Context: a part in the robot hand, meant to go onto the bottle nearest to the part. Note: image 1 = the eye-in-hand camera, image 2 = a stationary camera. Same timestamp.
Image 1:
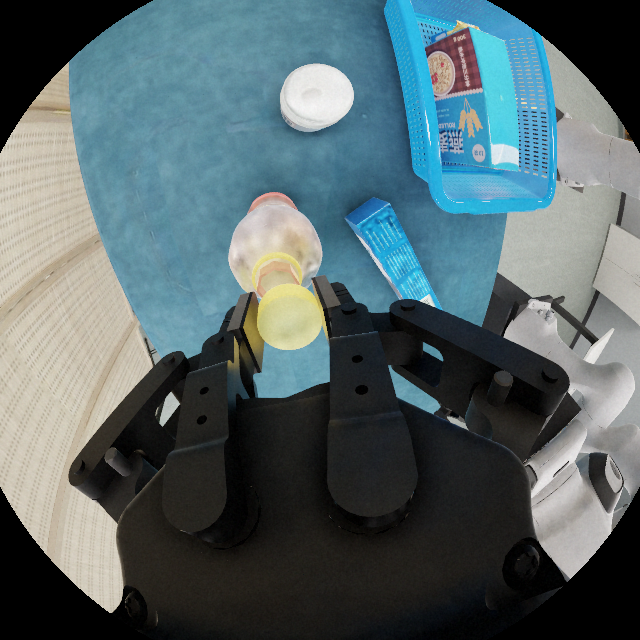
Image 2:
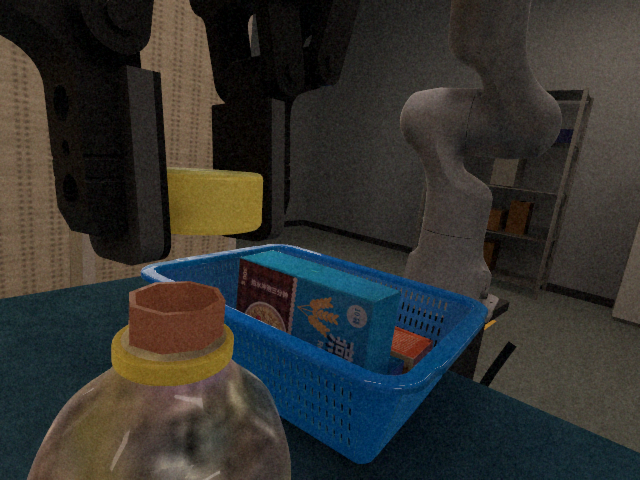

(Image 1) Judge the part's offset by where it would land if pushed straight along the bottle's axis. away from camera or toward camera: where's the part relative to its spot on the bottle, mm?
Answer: away from camera, 3.2 mm
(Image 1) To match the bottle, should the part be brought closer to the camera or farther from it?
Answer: Closer
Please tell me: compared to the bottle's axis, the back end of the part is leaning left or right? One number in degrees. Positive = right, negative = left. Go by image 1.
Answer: -1
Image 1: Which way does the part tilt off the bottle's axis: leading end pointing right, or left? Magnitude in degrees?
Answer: Right, 1°
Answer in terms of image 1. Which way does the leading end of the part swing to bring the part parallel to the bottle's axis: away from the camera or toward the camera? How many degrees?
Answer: Toward, 3°
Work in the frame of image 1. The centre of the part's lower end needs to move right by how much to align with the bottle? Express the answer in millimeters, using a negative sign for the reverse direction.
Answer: -3.9
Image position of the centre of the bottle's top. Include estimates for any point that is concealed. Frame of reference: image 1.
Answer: (277, 287)
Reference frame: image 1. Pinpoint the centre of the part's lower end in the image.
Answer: (288, 310)
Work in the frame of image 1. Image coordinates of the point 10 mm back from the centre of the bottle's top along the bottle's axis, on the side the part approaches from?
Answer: (278, 296)
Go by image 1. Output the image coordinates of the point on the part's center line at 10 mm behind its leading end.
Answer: (289, 321)
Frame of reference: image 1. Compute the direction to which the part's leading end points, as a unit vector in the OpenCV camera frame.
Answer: [-0.17, -0.52, 0.84]
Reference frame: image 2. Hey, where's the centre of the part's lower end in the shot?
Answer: (201, 225)
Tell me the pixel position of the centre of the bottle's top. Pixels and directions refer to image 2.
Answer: (177, 296)
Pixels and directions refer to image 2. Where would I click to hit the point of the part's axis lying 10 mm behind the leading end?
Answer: (202, 185)
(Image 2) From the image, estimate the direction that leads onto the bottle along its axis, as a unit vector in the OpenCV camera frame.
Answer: [-0.12, 0.97, 0.21]
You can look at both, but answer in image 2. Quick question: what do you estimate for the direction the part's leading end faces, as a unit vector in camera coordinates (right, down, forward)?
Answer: [-0.07, 0.98, 0.18]
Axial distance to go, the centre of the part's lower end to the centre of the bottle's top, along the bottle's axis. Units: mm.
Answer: 19.1 mm
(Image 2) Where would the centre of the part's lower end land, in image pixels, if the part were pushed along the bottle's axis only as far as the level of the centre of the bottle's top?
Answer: (197, 297)
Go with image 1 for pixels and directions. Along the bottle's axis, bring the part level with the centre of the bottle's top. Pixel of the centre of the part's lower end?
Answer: (285, 291)
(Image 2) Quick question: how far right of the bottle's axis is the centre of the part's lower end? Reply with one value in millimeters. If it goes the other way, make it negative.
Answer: +4.9
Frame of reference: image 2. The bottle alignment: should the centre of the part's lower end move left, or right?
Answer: Left
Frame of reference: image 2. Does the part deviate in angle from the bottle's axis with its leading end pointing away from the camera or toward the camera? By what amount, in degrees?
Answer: Toward, 2°
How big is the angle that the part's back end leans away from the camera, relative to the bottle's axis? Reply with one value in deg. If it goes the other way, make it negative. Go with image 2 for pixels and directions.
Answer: +2
